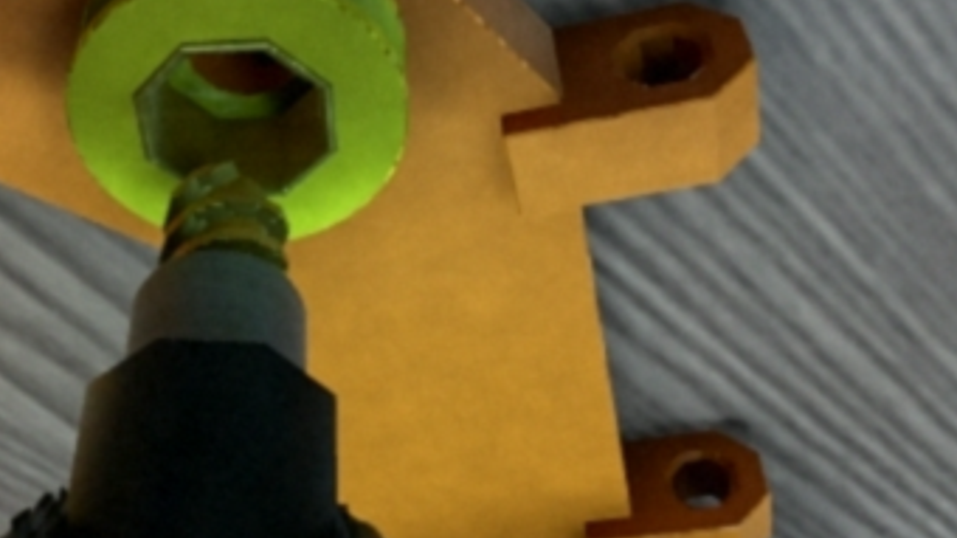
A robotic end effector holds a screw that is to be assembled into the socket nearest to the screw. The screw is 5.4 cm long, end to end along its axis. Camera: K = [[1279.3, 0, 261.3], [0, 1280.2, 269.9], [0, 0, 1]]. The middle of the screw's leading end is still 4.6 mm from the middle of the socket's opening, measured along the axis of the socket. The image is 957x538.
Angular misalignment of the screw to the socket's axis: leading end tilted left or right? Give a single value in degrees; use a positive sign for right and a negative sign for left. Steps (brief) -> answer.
Leading end at (228, 202)
30 mm back along its center line: (210, 441)
If it were straight, that would be at (203, 444)
The difference has a component of 6.3 px right
At about 12.03 px/mm, that's 6.3 / 12.03 = 0.5 mm
Its tail end leans asin(0.5 / 30) = 1° that way, so its leading end points left
Final answer: -1
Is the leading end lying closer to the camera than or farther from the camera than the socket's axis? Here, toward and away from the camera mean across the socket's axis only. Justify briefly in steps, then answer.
Leading end at (228, 202), socket at (235, 125)
Gap along the axis ≈ 4.6 mm
Pushed straight in, it lands at (231, 172)
Its miss has a component of 47.2 px farther from the camera
Scale that way ≈ 7.66 px/mm
Offset = 47.2 / 7.66 = 6.2 mm
Final answer: farther
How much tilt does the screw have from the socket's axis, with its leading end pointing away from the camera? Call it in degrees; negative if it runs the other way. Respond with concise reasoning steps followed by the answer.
Leading end at (228, 202)
30 mm back along its center line: (210, 441)
If it were straight, that would be at (203, 444)
The difference has a component of 3.5 px closer to the camera
At about 7.29 px/mm, that's 3.5 / 7.29 = 0.5 mm
Its tail end leans asin(0.5 / 30) = 1° that way, so its leading end points farther from the camera
Final answer: 1
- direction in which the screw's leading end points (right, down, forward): [0.03, -0.70, 0.71]
